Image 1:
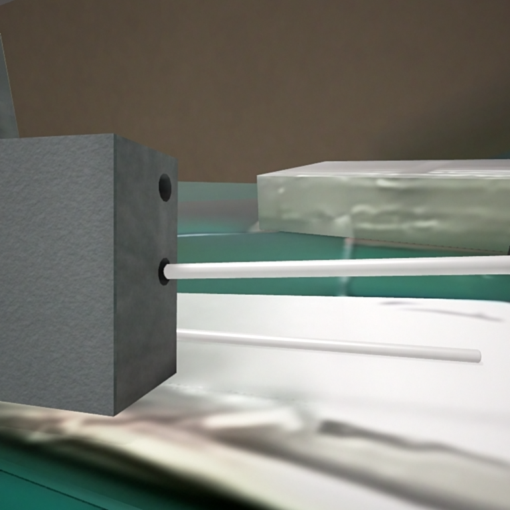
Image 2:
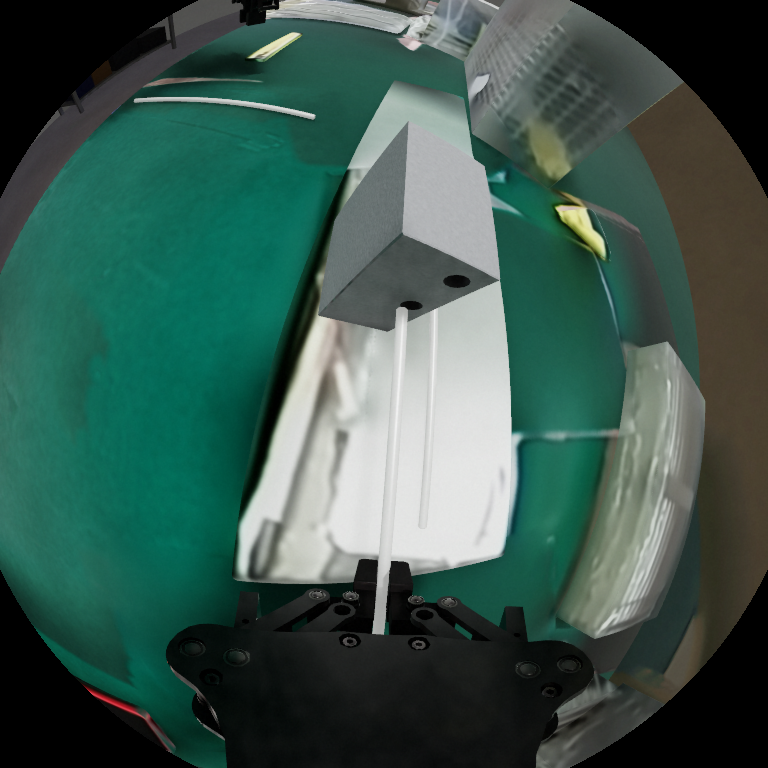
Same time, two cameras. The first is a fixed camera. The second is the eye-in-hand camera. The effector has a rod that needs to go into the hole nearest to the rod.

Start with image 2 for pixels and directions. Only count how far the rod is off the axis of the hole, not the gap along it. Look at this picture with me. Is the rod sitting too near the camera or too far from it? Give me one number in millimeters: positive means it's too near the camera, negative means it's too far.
+3 mm
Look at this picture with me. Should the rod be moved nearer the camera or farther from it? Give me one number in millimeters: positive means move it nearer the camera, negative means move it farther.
-3 mm
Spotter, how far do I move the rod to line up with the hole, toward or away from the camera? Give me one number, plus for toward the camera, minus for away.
-3 mm
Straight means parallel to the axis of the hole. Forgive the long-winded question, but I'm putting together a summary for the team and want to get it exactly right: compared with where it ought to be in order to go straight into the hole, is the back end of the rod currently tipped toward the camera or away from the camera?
Toward
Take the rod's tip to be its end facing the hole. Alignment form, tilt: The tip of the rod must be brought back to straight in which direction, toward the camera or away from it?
The tip must be brought back 4° toward the camera.
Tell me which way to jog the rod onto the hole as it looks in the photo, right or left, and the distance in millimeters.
Right, 4 millimeters
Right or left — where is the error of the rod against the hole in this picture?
Left
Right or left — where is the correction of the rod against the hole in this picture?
Right
